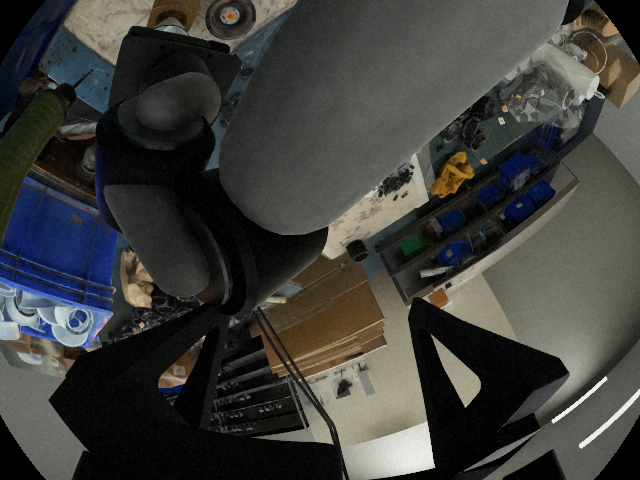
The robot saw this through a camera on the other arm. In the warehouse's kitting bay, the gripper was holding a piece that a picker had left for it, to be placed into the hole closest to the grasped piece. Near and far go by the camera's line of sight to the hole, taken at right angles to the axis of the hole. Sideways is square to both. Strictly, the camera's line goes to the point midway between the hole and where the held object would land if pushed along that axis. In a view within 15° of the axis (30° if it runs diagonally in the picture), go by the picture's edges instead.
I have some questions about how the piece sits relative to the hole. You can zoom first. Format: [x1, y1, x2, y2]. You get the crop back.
[120, 0, 220, 100]
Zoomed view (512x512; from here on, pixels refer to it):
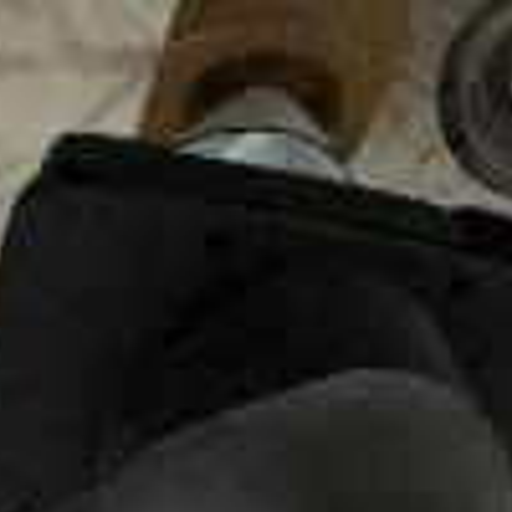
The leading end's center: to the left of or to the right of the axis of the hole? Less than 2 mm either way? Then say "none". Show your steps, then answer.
Leading end at (262, 108), hole at (262, 106)
Gap along the axis ≈ 2.2 mm
Pushed straight in, it lands at (264, 101)
Its miss has a component of 0.9 px to the right
Scale that way ≈ 4.37 px/mm
Offset = 0.9 / 4.37 = 0.2 mm
Answer: none
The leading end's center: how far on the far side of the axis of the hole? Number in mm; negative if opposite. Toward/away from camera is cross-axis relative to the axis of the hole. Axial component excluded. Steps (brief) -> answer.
Leading end at (262, 108), hole at (262, 106)
Gap along the axis ≈ 2.2 mm
Pushed straight in, it lands at (264, 101)
Its miss has a component of 4.9 px nearer to the camera
Scale that way ≈ 2.98 px/mm
Offset = 4.9 / 2.98 = 1.6 mm
Answer: -1.6
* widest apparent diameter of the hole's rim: 165 px
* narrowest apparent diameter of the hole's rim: 107 px
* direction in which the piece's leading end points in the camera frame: [-0.10, -0.99, -0.09]
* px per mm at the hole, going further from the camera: 3.0
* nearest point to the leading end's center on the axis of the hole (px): (260, 113)
